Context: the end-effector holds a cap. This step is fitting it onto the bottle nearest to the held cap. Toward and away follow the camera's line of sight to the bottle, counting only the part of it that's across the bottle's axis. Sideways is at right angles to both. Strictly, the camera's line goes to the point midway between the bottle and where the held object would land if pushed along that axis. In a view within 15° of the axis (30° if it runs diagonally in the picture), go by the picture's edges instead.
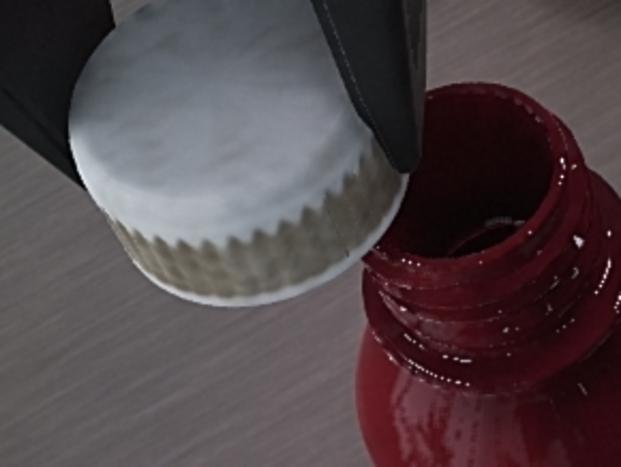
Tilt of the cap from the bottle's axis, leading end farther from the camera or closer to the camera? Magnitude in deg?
closer, 1.4°
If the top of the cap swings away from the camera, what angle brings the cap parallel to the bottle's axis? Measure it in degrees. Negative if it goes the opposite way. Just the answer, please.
-1.4
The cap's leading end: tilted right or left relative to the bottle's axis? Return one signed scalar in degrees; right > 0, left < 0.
-5.3
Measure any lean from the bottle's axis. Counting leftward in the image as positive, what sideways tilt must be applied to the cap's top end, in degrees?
5.3°
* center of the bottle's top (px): (454,171)
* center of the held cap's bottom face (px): (263,180)
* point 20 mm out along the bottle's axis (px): (402,53)
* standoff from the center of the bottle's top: 11.5 mm
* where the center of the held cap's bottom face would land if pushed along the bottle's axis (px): (302,239)
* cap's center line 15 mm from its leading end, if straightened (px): (203,90)
